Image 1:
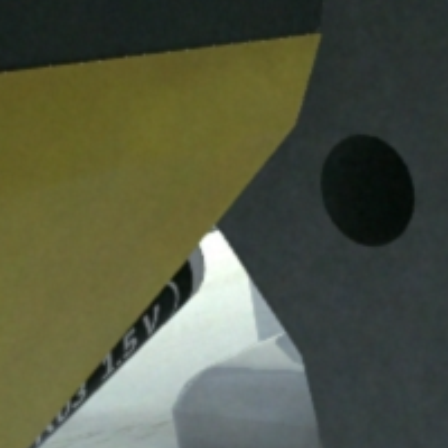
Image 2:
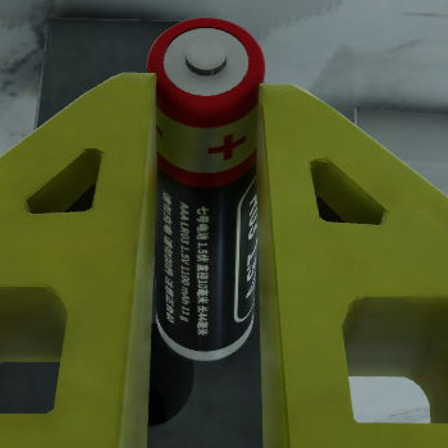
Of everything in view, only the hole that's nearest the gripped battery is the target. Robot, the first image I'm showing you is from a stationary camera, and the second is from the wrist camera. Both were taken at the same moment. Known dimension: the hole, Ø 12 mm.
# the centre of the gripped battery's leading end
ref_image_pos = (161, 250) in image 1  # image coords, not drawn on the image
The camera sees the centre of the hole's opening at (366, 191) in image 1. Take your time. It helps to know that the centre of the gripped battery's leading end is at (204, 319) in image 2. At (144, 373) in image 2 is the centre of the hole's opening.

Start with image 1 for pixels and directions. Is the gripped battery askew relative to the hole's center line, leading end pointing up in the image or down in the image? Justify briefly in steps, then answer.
Leading end at (161, 250)
10 mm back along its center line: (101, 304)
If it were straight, that would be at (81, 276)
The difference has a component of 32.4 px down in the image
At about 11.53 px/mm, that's 32.4 / 11.53 = 2.8 mm
Its rear end leans asin(2.8 / 10) = 16° that way, so its leading end points up in the image
So: Up

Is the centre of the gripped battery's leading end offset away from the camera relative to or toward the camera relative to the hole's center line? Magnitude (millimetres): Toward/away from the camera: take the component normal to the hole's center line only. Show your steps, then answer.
Image 1: leading end at (161, 250), hole at (366, 191)
Image 2: leading end at (204, 319), hole at (144, 373)
Let g be the gap along the axis, d the offset away from image 1's camera, and s the offset downward in image 1
s ≈ -0.9 mm
In image 1 it looks 19.4 mm out along the axis: 0.61 g + 0.79 d = 19.4
In image 2 it looks 2.9 mm across the axis (right is positive): 0.77 d - 0.64 s = 2.9
Solving: g = 27.9 mm, d = 3.0 mm
So: 3.0 mm away

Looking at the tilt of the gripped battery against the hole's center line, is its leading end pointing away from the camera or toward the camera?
Away

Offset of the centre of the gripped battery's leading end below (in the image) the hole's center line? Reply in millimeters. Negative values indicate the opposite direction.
-0.9
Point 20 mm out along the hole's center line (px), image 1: (242, 233)
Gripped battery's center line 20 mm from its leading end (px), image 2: (205, 213)
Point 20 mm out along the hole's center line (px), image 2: (165, 333)
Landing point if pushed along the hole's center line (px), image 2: (170, 376)
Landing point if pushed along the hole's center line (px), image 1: (342, 190)

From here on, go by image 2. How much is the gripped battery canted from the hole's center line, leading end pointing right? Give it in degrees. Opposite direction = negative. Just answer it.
8

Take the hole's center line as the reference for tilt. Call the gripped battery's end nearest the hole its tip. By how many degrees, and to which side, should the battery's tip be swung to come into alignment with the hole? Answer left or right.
8 degrees, left
